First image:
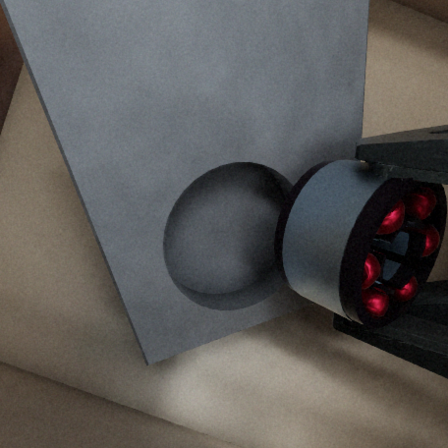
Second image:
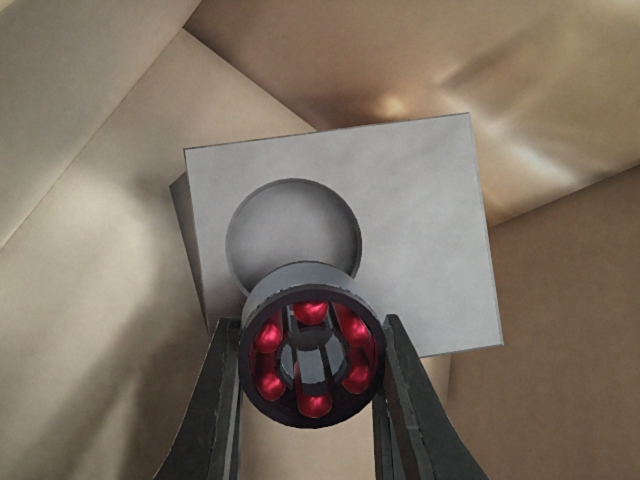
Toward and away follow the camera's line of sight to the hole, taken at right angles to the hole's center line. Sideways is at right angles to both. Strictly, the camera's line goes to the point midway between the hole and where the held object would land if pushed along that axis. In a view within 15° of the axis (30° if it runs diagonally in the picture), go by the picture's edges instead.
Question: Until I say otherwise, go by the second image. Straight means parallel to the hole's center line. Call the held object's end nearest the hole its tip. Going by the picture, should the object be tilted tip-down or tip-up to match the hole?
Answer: tip-down
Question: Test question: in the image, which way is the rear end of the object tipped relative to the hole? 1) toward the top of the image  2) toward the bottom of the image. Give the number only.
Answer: 2
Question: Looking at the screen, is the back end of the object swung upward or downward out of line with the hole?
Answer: downward
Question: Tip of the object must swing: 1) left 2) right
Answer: 2
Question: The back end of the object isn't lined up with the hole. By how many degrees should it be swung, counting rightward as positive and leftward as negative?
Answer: -3°
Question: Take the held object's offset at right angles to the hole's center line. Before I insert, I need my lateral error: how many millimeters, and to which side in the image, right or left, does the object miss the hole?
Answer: 3.3 mm, right
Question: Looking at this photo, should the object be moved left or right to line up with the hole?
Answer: It should be moved left.
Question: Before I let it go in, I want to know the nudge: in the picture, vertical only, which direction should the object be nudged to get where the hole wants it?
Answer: Up
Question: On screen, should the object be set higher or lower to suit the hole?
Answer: higher
